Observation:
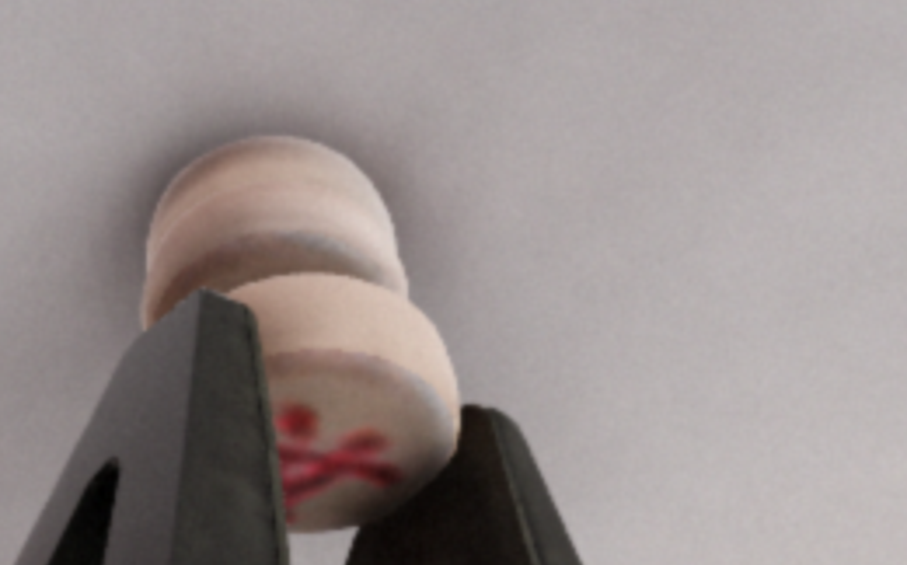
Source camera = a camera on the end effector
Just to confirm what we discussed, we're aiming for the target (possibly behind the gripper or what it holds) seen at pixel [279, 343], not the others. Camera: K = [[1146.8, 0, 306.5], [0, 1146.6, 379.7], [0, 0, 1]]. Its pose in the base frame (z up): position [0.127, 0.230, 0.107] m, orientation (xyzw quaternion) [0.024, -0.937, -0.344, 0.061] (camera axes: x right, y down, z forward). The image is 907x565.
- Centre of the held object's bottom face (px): [303, 370]
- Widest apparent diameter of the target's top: 263 px
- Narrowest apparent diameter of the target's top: 204 px
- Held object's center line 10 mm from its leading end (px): [310, 455]
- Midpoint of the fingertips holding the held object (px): [330, 380]
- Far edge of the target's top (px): [293, 438]
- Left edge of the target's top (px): [148, 361]
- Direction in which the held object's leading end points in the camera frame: [-0.06, -0.74, 0.67]
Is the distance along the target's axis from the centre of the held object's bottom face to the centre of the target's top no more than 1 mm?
No
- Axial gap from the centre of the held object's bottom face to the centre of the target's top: 6.7 mm
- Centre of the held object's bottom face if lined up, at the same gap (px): [285, 388]
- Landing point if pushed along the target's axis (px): [297, 326]
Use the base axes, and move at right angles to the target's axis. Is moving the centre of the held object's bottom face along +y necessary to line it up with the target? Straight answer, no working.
Yes
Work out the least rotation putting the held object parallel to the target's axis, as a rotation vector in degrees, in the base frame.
[7, -1, 0]
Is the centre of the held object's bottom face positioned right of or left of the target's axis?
Right
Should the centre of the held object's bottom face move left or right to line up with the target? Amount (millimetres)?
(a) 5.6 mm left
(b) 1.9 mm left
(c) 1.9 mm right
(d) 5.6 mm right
b
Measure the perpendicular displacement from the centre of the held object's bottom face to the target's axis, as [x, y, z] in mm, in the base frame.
[1.5, 2.1, 0.0]
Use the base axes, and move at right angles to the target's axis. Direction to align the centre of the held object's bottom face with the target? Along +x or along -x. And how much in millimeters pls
1.5 mm +x
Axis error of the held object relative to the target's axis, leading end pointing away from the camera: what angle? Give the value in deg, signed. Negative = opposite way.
-7
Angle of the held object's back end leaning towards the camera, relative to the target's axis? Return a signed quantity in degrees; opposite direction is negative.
-7
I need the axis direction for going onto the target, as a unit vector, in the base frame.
[0.00, 0.00, -1.00]
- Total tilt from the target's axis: 7°
